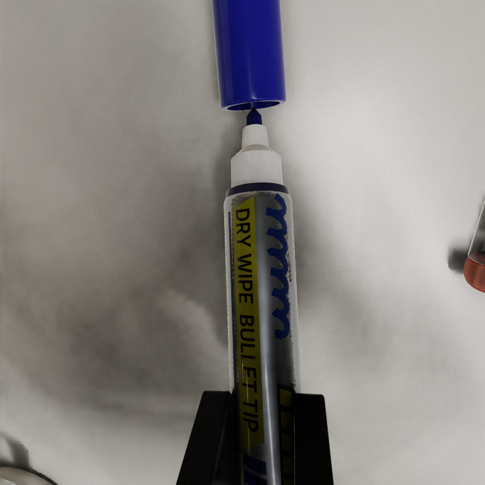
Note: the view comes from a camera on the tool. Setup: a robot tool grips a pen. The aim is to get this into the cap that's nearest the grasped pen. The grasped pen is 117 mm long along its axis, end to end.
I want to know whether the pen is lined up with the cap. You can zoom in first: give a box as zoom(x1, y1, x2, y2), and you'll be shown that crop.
zoom(160, 80, 290, 210)
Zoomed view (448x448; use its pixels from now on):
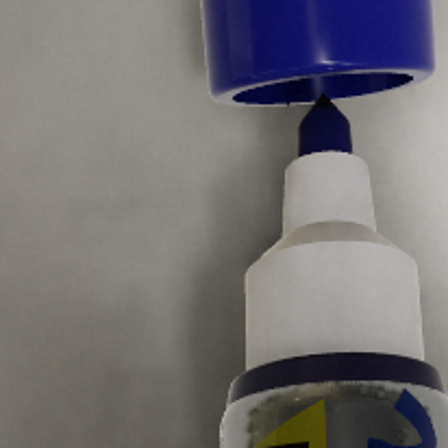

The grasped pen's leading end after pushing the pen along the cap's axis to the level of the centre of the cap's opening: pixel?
[322, 89]

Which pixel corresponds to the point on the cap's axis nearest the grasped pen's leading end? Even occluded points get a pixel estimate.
[322, 92]

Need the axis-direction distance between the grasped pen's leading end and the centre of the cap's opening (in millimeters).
0.2

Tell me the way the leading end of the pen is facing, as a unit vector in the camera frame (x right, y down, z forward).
[-0.04, -1.00, 0.07]

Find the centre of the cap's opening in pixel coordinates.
[322, 89]

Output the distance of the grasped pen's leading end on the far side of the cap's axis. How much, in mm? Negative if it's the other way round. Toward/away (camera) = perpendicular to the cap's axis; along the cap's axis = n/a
0.2

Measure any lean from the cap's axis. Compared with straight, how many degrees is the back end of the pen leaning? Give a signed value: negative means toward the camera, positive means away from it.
-23°

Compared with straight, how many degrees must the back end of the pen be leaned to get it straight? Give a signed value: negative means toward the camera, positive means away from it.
+23°

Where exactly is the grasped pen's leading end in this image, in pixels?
[322, 92]

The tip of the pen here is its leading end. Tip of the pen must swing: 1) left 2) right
1

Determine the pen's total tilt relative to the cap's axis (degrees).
23
